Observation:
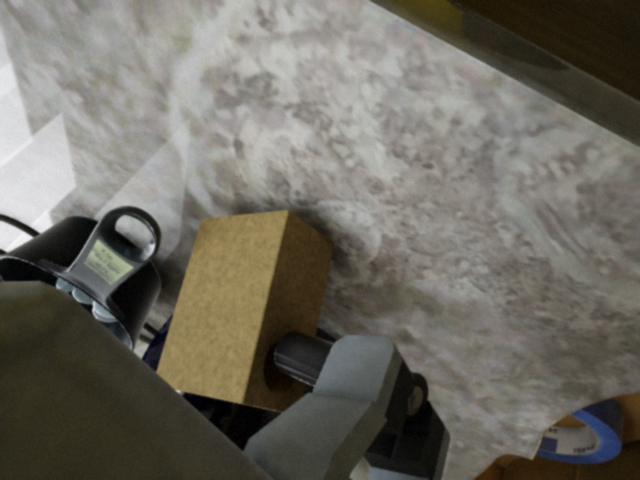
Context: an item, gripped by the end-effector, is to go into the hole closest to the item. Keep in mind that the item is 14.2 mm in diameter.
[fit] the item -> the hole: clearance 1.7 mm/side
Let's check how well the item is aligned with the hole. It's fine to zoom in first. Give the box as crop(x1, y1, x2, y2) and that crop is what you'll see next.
crop(220, 260, 390, 430)
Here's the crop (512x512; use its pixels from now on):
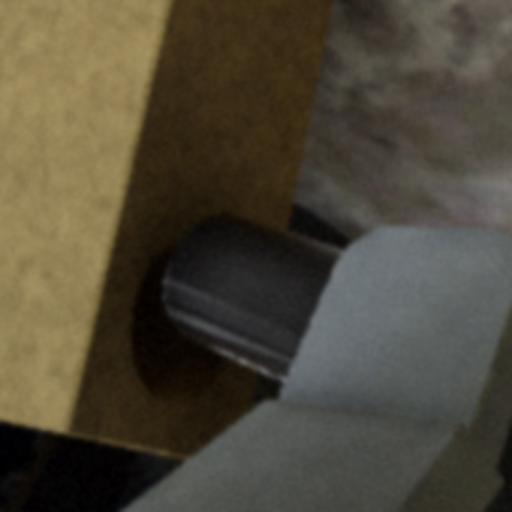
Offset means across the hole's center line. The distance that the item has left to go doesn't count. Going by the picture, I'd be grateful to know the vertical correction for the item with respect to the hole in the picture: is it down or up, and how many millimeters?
Down, 5 mm
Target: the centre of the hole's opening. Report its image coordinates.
[186, 321]
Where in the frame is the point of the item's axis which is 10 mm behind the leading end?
[272, 299]
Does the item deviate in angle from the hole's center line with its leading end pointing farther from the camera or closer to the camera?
Farther
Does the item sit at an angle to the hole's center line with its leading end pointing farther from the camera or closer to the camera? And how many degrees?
Farther, 7°
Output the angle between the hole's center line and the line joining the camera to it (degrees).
50°
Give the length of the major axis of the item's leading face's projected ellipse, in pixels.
133 px
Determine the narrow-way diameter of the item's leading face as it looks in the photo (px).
93 px
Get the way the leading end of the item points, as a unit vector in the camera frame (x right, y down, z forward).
[-0.69, -0.10, 0.72]
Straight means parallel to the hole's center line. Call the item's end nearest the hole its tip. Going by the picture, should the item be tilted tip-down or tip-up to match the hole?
tip-down
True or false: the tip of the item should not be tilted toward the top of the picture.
True
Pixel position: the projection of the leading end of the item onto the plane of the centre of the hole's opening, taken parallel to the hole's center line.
[195, 272]
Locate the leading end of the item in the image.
[210, 274]
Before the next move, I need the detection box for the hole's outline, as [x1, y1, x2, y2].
[130, 239, 237, 404]
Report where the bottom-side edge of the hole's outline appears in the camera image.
[174, 404]
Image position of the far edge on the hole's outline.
[236, 326]
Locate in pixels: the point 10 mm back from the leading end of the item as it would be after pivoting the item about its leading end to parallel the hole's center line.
[283, 282]
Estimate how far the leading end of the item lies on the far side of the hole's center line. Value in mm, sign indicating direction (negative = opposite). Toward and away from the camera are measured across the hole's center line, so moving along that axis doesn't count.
0
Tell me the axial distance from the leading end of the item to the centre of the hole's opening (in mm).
2 mm
